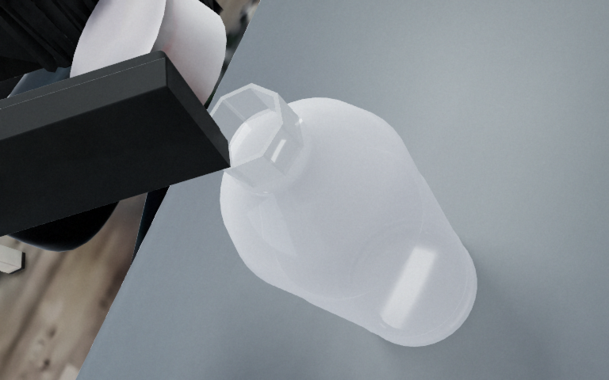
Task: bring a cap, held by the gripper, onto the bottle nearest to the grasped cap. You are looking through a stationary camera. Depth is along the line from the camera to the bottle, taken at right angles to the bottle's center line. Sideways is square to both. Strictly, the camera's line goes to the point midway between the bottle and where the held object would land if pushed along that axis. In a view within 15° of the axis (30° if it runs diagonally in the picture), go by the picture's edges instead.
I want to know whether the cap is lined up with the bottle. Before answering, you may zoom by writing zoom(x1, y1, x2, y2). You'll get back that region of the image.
zoom(80, 0, 400, 320)
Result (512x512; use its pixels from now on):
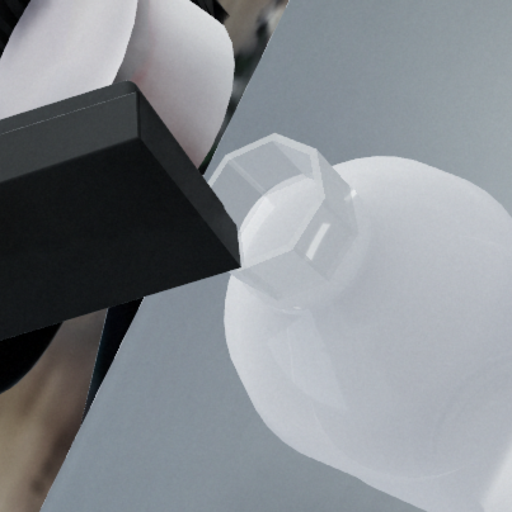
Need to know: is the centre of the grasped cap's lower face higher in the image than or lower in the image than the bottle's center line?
lower
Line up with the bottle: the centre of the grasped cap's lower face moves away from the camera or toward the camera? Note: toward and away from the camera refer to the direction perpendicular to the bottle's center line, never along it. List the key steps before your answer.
Leading end at [158, 115], bottle at [257, 200]
Gap along the axis ≈ 28.3 mm
Pushed straight on, it lands at [260, 207]
Its miss has a component of 7.4 px toward the camera
Scale that way ≈ 4.34 px/mm
Offset = 7.4 / 4.34 = 1.7 mm
Final answer: away
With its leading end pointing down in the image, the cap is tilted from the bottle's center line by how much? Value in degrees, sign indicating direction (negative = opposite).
-13
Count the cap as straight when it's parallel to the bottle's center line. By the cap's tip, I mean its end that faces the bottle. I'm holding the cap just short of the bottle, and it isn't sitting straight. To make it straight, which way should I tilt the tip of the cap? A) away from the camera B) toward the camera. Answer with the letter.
A
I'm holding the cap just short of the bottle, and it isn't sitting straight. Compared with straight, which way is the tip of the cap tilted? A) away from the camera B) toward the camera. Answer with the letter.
B
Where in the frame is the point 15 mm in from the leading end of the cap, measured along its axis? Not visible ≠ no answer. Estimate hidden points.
[65, 65]
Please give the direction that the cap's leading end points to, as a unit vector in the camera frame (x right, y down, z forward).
[0.64, 0.28, 0.72]
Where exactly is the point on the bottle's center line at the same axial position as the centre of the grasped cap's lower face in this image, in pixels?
[155, 106]
